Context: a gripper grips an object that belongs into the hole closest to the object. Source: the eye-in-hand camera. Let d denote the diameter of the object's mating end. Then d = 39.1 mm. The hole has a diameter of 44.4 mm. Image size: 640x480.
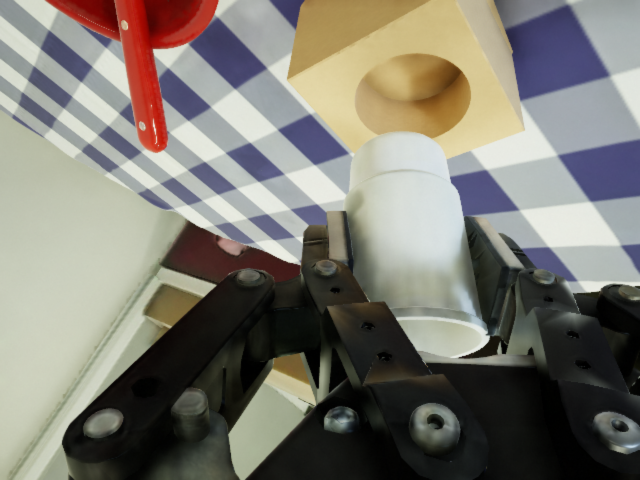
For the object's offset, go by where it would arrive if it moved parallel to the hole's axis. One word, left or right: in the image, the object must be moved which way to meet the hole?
right
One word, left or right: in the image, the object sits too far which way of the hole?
left
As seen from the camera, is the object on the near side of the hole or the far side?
near
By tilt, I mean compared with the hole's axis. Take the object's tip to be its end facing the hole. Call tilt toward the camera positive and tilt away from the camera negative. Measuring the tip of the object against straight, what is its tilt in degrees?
+5°
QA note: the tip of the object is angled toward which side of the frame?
Left
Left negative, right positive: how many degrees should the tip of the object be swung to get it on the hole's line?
4°
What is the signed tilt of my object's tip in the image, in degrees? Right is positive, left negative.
-4°
